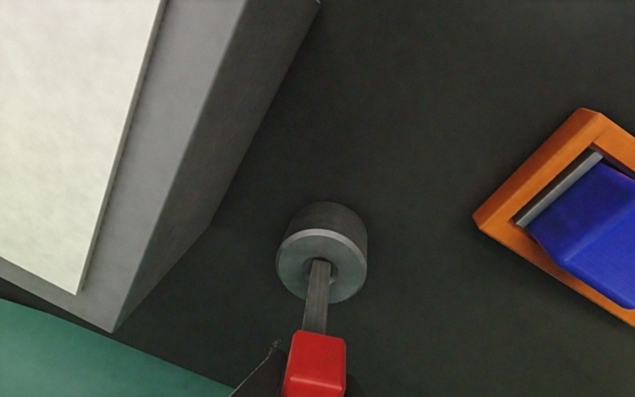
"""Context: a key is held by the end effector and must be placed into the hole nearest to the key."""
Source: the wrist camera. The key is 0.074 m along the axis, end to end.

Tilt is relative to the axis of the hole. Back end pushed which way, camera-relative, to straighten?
Away from the camera.
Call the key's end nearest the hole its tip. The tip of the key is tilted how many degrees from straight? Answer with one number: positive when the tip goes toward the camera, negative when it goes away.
-2.4°
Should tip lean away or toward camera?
toward
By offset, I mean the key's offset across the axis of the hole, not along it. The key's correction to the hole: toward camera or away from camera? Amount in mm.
Away from camera, 4.3 mm.
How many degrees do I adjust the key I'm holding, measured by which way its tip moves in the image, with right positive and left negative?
3.4°
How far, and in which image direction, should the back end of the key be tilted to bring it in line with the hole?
3.4° to the left
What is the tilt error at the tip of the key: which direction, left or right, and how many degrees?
Left, 3.4°
